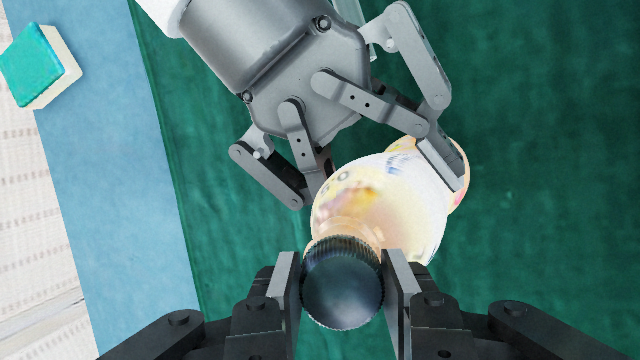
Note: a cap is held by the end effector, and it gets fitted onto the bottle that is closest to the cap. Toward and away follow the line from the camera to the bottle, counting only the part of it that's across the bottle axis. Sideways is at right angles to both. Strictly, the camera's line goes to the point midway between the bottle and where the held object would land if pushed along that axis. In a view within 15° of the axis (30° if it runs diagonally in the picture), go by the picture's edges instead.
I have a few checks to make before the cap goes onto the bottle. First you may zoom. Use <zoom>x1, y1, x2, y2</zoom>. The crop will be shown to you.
<zoom>260, 190, 430, 360</zoom>
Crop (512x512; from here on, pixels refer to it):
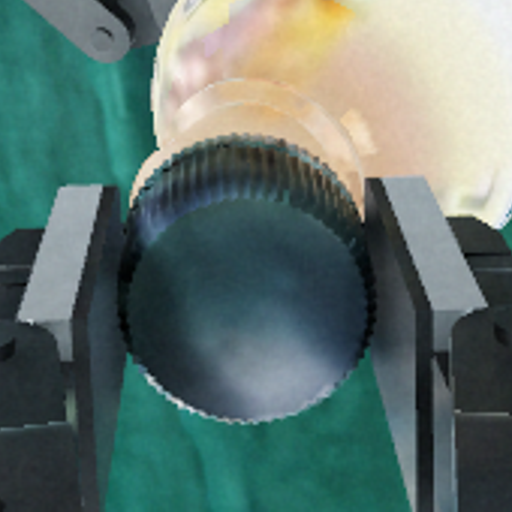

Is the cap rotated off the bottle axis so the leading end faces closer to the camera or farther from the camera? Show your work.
Leading end at (243, 248)
10 mm back along its center line: (245, 283)
If it were straight, that would be at (210, 282)
The difference has a component of 19.8 px closer to the camera
At about 7.2 px/mm, that's 19.8 / 7.2 = 2.8 mm
Its tail end leans asin(2.8 / 10) = 16° that way, so its leading end points farther from the camera
So: Farther

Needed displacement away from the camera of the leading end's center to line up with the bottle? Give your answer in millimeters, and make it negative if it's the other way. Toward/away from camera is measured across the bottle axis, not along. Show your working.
Leading end at (243, 248), bottle at (213, 227)
Gap along the axis ≈ 8.8 mm
Pushed straight on, it lands at (268, 221)
Its miss has a component of 43.4 px closer to the camera
Scale that way ≈ 6.53 px/mm
Offset = 43.4 / 6.53 = 6.6 mm
So: 6.6

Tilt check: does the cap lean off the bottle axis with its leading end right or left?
Left
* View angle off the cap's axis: 24°
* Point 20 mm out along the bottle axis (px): (146, 292)
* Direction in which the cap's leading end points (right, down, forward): [0.02, -0.20, 0.98]
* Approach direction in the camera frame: [0.42, -0.21, 0.88]
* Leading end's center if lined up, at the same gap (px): (186, 254)
